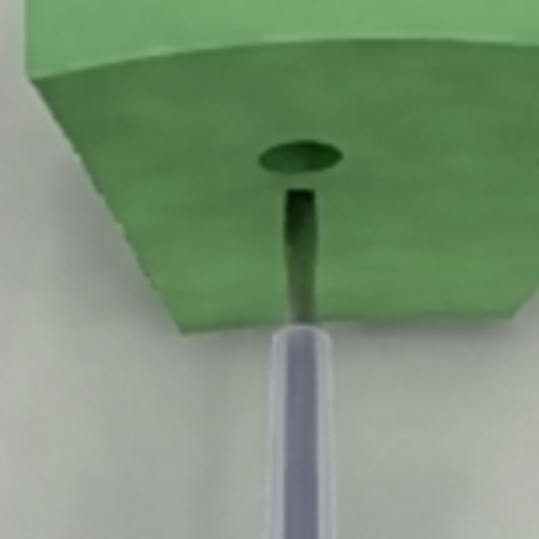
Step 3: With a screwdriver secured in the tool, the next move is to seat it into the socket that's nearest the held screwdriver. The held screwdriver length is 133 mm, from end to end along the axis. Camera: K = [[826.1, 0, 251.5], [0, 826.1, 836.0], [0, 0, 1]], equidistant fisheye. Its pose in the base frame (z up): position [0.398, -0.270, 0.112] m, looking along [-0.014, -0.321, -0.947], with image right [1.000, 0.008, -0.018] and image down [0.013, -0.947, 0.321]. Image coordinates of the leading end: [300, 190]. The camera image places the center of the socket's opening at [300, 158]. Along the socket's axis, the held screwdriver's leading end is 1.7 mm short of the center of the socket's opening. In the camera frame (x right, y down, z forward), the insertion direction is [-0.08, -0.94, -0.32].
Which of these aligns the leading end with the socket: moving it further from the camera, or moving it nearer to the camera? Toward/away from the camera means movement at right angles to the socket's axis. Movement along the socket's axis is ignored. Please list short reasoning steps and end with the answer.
Leading end at [300, 190], socket at [300, 158]
Gap along the axis ≈ 1.7 mm
Pushed straight in, it lands at [298, 178]
Its miss has a component of 19.4 px further from the camera
Scale that way ≈ 3.85 px/mm
Offset = 19.4 / 3.85 = 5.0 mm
Final answer: nearer

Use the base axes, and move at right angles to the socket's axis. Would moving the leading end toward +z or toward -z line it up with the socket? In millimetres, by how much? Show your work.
Move to the right ≈ 0.4 mm, along [0.99, 0.09, 0.08]
Move further from the camera ≈ -5.0 mm, along [0.08, 0.01, -1.00]
z: 0.4 × 0.08 + -5.0 × -1.0 = 5.0 mm
Final answer: +z, 5.0 mm

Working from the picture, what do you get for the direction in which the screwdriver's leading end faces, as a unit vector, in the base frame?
[0.01, 0.92, -0.39]

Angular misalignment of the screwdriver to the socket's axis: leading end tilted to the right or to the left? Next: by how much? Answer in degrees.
right, 4°

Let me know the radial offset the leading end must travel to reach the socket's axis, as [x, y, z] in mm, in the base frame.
[-0.1, 0.0, 5.0]

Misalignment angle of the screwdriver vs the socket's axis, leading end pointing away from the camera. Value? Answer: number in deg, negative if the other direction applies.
+23

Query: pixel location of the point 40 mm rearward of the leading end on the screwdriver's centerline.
[300, 487]

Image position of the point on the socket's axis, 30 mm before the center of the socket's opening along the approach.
[327, 414]

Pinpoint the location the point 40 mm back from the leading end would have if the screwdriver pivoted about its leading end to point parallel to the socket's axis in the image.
[333, 528]
